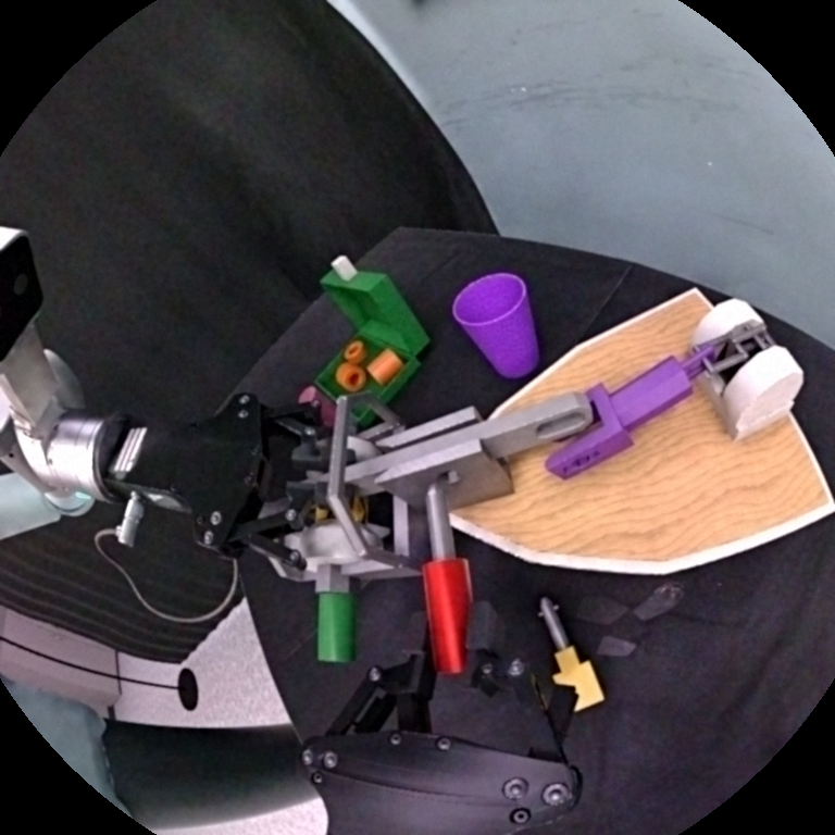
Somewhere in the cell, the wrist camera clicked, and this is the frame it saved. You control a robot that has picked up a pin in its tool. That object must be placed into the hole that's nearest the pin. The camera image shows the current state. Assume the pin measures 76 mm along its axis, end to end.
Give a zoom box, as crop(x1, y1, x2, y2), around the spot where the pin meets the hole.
crop(360, 440, 480, 560)
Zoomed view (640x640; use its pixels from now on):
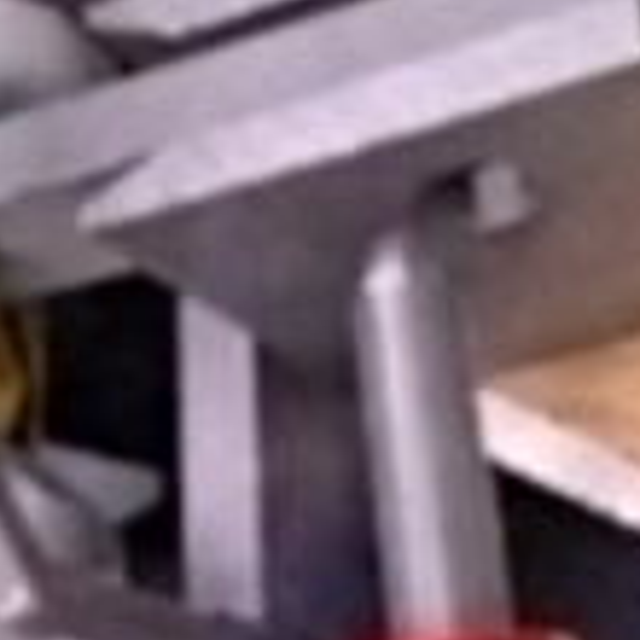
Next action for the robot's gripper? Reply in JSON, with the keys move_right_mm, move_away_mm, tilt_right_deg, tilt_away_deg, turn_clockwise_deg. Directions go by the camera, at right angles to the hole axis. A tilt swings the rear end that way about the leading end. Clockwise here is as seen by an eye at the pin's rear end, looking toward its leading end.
{"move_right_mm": 6.5, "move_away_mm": 1.8, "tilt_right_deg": -3, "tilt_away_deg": -4, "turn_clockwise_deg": 0}
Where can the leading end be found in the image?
(401,240)
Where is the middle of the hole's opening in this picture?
(478,196)
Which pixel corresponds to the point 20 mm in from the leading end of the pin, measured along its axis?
(432,483)
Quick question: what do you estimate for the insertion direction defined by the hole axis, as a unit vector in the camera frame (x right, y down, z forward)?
[-0.04, -0.80, 0.60]
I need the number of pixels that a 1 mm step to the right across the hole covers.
12.3
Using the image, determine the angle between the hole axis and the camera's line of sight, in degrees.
63
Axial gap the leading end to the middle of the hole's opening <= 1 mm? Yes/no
no
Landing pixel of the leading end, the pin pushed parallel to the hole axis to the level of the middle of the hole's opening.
(397,193)
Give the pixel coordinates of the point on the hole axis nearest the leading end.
(483,242)
